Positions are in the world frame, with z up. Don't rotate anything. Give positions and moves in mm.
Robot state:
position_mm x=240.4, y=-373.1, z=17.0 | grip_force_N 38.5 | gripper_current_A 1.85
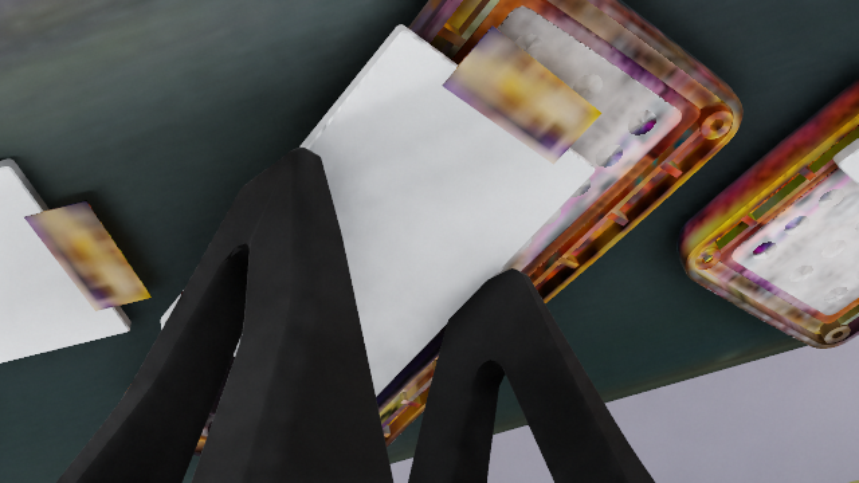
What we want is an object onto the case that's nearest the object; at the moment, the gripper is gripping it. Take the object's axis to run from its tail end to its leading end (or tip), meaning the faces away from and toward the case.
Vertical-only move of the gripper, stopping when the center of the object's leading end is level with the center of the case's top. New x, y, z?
x=240.4, y=-373.1, z=10.1
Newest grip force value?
38.5 N
